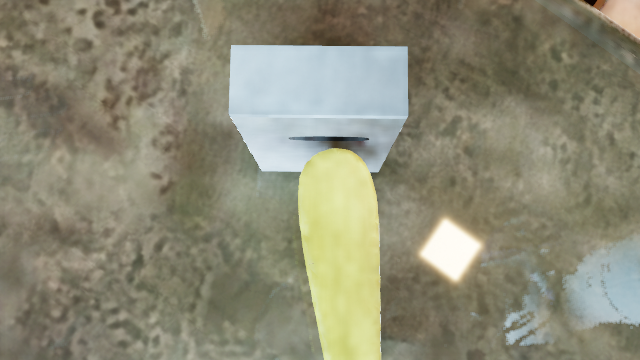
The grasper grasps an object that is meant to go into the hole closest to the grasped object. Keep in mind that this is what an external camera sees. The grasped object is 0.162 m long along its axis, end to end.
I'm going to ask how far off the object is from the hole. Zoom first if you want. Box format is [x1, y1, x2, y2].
[200, 0, 560, 360]
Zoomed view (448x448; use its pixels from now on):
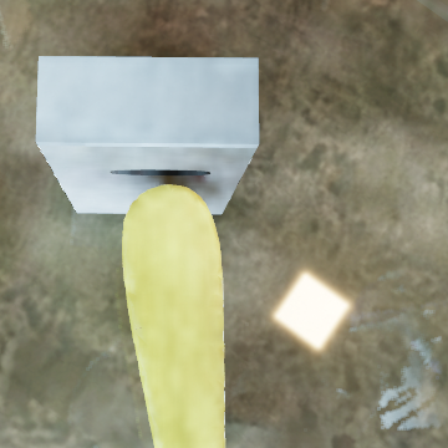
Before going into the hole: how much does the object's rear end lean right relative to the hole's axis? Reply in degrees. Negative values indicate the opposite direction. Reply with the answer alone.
+8
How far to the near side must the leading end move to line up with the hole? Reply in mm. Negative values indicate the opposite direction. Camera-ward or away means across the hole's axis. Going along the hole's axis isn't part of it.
0
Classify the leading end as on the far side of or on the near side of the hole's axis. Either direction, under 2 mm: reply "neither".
neither
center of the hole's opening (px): (160, 172)
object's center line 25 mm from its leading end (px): (177, 293)
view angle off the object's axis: 80°
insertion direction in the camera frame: [0.01, -0.99, 0.15]
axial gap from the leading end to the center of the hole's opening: 3 mm
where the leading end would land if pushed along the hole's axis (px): (163, 172)
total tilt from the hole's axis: 8°
